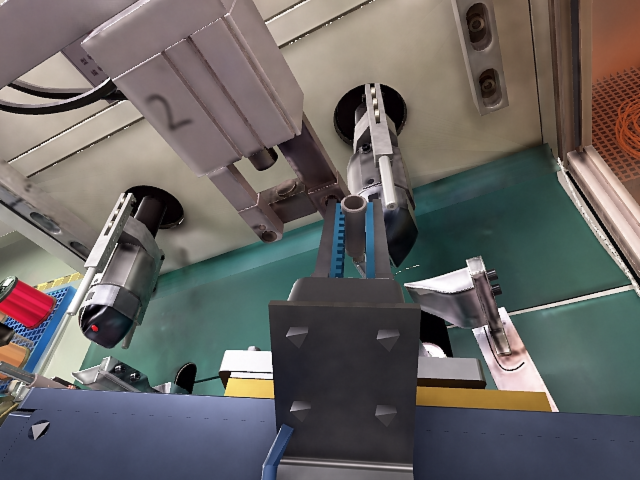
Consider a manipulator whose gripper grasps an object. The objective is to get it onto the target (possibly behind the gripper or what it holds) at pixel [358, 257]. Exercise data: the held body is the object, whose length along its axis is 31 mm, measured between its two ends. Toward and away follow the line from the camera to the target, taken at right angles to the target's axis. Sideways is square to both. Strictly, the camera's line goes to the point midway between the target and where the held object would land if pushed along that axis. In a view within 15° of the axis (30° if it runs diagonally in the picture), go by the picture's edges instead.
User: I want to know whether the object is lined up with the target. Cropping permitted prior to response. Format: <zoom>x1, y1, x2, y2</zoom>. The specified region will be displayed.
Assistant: <zoom>280, 190, 380, 290</zoom>
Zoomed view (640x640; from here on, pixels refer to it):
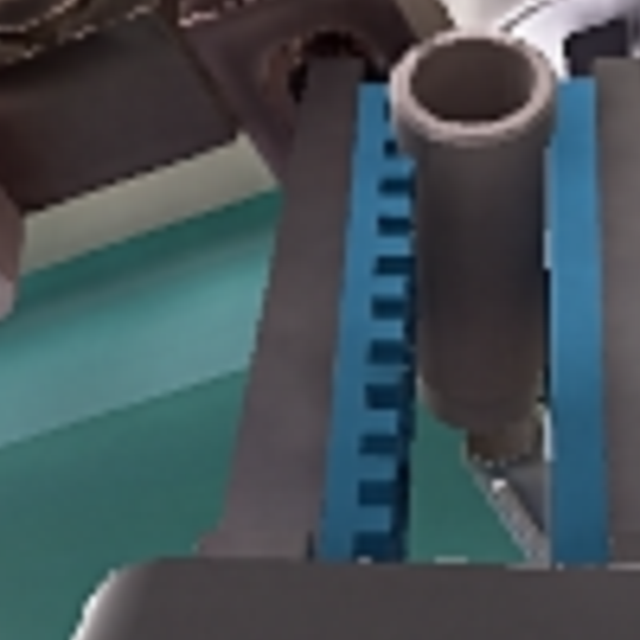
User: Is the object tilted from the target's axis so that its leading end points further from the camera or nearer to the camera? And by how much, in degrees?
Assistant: Further, 9°
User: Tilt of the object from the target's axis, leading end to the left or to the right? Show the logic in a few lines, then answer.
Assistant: Leading end at [480, 384]
30 mm back along its center line: [473, 86]
If it were straight, that would be at [307, 114]
The difference has a component of 154.1 px to the right
At about 15.28 px/mm, that's 154.1 / 15.28 = 10.1 mm
Its top leans asin(10.1 / 30) = 20° that way, so its leading end points to the left
Answer: Left
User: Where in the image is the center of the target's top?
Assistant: [501, 429]
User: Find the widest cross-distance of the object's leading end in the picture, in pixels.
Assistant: 127 px
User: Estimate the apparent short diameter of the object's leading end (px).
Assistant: 96 px
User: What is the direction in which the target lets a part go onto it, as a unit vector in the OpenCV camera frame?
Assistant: [0.44, 0.61, 0.66]
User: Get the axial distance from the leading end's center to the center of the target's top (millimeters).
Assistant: 4.6 mm
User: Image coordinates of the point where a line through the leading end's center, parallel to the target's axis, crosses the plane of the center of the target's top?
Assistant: [503, 421]
